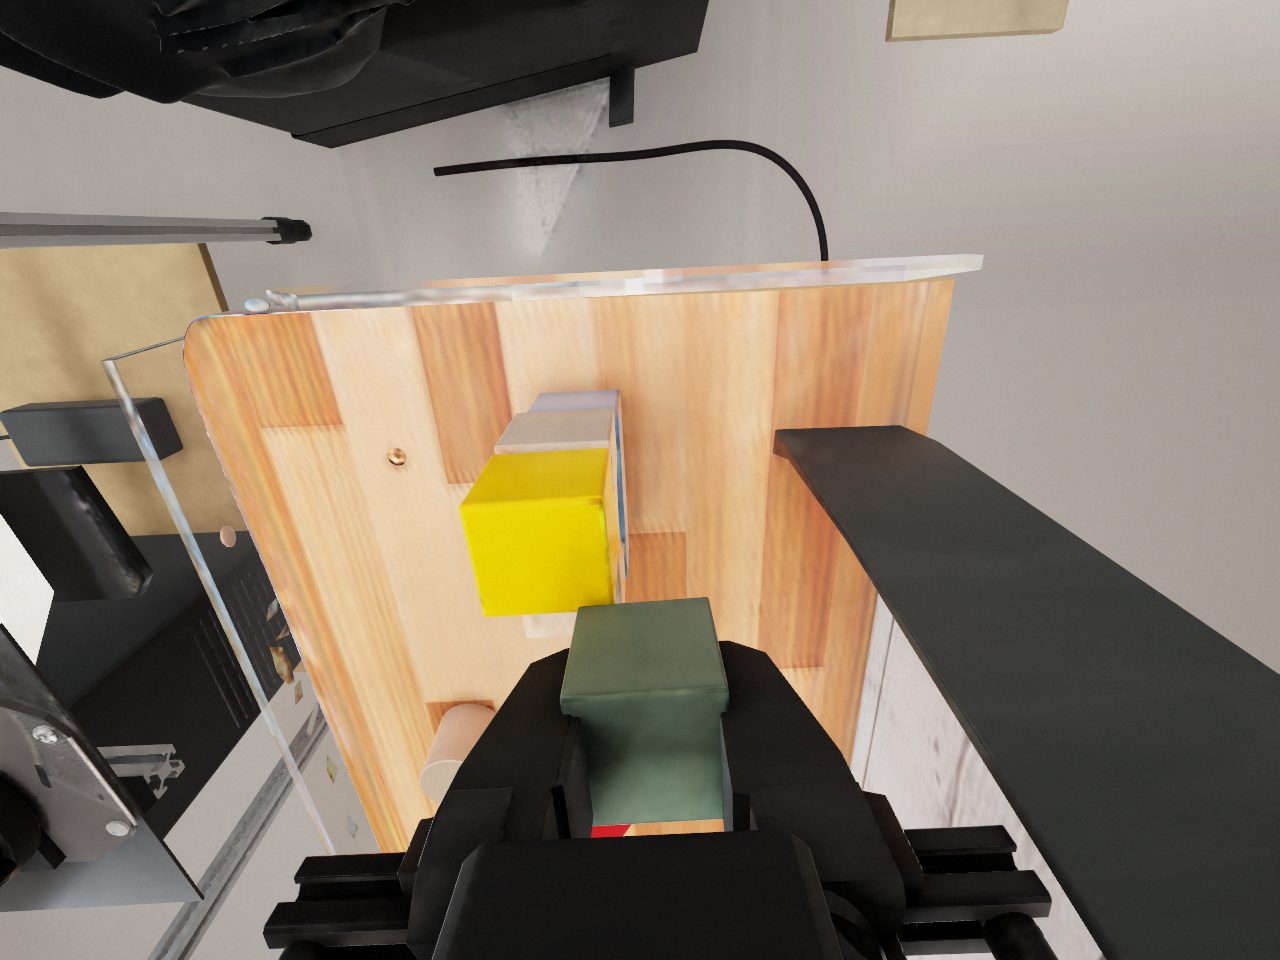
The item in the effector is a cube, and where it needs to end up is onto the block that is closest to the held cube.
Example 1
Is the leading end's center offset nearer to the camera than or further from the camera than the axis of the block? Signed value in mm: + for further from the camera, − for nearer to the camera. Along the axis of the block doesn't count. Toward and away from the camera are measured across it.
-8

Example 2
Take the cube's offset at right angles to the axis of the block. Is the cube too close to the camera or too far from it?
Too close

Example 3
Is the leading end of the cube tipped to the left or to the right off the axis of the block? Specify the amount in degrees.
Right, 1°

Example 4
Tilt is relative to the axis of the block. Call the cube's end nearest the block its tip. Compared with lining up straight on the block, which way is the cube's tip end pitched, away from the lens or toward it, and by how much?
Away from the lens, 5°

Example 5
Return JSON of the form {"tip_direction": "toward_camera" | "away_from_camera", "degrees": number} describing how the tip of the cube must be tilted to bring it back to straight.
{"tip_direction": "toward_camera", "degrees": 5}

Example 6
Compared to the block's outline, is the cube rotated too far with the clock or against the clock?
against

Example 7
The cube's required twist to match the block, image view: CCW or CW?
CW
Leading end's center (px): [648, 657]
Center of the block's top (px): [569, 594]
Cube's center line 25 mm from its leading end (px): [650, 746]
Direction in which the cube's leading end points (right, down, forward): [0.00, -0.33, 0.94]
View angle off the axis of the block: 37°

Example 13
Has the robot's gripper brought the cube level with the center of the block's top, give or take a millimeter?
No
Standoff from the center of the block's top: 32 mm
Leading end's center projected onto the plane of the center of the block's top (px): [645, 575]
